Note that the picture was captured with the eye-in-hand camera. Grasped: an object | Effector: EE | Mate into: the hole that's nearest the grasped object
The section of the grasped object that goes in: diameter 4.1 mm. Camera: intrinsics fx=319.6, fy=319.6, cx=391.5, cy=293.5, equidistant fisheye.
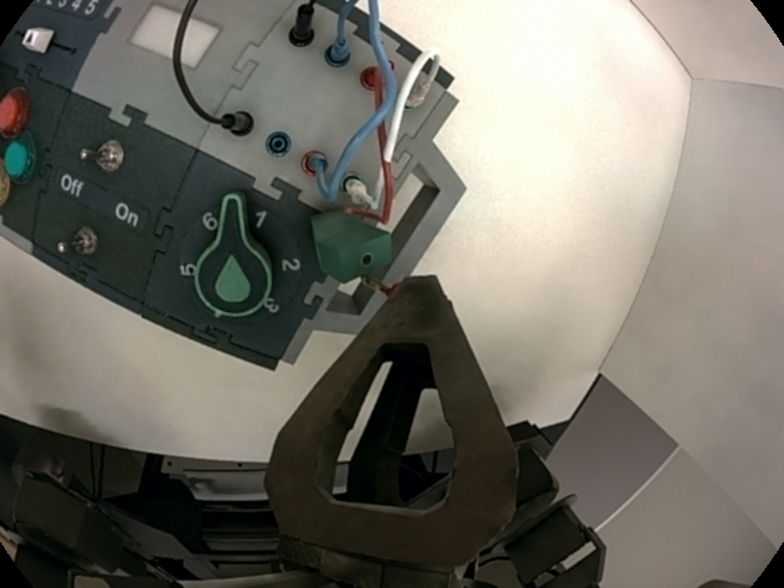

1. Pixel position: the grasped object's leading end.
(362, 277)

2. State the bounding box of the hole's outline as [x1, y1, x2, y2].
[361, 254, 371, 265]

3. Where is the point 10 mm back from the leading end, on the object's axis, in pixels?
(379, 287)

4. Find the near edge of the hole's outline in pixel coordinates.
(362, 257)

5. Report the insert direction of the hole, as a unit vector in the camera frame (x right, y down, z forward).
[-0.68, -0.38, 0.63]

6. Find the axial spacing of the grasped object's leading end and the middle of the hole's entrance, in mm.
2.2

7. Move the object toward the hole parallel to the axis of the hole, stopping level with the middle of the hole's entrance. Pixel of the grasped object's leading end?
(358, 275)
